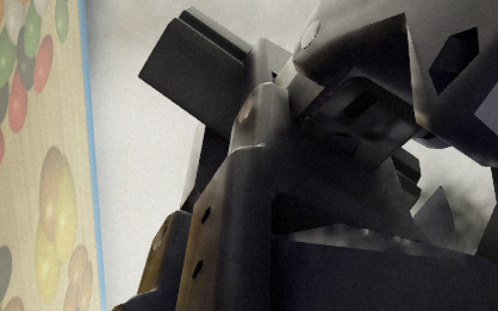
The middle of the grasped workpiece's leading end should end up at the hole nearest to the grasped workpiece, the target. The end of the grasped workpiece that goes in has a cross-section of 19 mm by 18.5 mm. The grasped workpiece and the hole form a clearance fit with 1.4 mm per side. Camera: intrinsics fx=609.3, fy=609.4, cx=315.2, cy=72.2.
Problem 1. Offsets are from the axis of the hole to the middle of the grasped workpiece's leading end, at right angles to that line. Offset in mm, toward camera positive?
-11 mm

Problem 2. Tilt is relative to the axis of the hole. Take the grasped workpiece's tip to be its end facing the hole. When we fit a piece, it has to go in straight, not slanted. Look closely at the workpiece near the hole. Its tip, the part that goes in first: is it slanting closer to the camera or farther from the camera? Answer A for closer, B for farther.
A

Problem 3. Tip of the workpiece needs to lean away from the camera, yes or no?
Yes

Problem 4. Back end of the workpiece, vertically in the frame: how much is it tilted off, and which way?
3°, up

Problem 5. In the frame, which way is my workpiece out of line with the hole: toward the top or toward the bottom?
top
